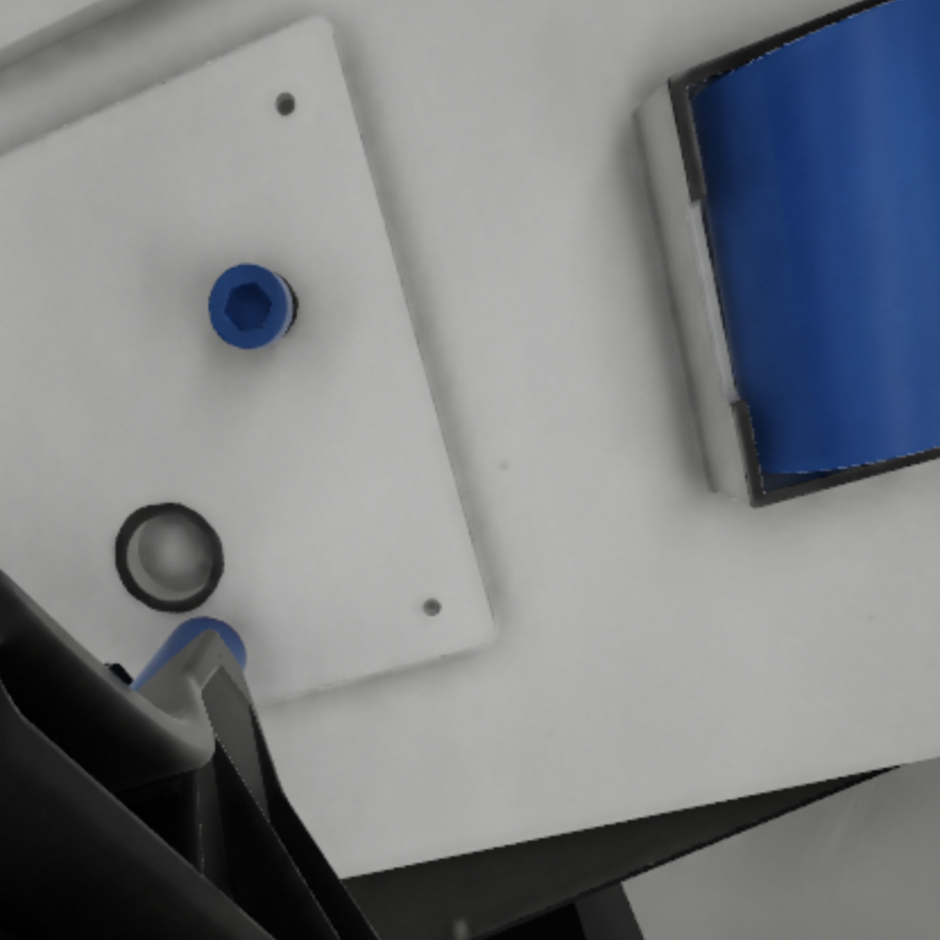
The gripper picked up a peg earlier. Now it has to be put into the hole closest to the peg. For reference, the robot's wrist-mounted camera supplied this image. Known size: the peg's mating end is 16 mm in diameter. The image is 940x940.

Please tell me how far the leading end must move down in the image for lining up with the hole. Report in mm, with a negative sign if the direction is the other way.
-17.8

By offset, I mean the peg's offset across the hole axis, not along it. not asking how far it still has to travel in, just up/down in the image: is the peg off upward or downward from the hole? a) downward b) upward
a

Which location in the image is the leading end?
x=206, y=655

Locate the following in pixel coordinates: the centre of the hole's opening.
x=169, y=558

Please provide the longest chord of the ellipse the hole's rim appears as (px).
88 px

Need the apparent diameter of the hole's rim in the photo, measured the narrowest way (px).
82 px

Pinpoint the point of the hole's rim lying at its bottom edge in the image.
x=170, y=601

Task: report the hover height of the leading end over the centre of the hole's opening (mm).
5.3 mm

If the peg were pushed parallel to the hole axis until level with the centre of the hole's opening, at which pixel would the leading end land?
x=211, y=647

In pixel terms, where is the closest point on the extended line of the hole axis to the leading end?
x=162, y=564

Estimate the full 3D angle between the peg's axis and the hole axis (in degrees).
1 degree
